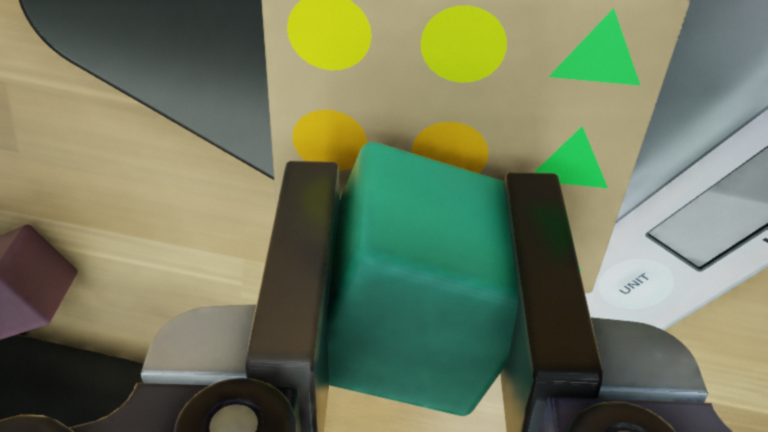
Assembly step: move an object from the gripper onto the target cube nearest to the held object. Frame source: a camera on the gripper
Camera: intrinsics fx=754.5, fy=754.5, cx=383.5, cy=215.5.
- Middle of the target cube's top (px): (449, 153)
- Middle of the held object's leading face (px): (416, 221)
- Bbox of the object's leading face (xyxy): [315, 133, 527, 295]
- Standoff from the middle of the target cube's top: 5.3 mm
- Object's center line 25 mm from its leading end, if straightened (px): (402, 348)
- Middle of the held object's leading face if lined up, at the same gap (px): (448, 175)
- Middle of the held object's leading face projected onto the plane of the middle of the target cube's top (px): (418, 199)
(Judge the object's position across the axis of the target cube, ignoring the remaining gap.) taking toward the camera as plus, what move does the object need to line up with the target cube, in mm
+9.9 mm
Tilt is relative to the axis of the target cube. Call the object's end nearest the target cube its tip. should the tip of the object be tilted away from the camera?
no
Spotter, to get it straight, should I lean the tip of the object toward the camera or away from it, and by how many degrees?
Toward the camera, 2°
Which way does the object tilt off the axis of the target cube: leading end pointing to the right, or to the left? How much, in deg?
Left, 5°
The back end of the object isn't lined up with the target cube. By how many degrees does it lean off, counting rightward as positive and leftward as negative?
+5°
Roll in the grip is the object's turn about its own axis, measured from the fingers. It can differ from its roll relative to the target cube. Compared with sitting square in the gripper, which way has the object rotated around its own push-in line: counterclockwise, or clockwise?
It has rotated clockwise, by 18 degrees.
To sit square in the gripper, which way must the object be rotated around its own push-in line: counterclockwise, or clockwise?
It must be rotated counterclockwise, by 18 degrees.
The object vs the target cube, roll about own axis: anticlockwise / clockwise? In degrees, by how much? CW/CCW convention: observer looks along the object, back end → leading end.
Clockwise, 17°
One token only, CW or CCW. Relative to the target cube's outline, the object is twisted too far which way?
CW
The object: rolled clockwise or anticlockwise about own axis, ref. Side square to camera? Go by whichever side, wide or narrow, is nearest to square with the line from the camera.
Clockwise
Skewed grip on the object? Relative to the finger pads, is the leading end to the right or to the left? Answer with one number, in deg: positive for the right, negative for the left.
0
